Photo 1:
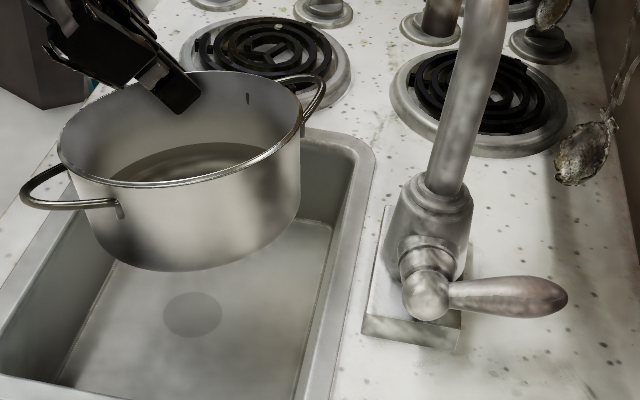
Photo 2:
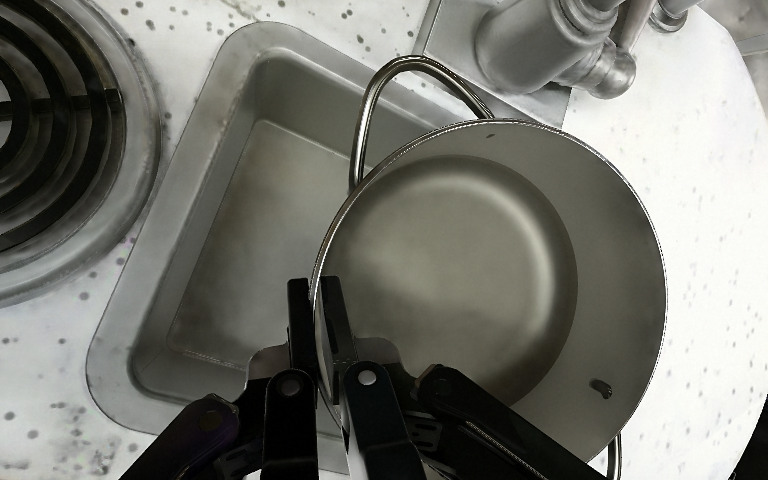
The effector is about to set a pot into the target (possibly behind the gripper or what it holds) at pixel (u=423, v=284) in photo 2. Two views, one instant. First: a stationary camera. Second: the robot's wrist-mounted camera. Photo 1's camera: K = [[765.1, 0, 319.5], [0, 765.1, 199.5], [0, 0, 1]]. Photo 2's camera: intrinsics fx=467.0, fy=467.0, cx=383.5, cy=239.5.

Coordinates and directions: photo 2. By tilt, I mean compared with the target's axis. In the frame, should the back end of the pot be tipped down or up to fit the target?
up
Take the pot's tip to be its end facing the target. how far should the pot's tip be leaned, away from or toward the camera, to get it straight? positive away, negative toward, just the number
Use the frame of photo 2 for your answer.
-10°
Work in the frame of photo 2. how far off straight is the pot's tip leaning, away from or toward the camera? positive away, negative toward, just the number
+10°
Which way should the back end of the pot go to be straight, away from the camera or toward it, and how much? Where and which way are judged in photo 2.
Away from the camera, 10 degrees.
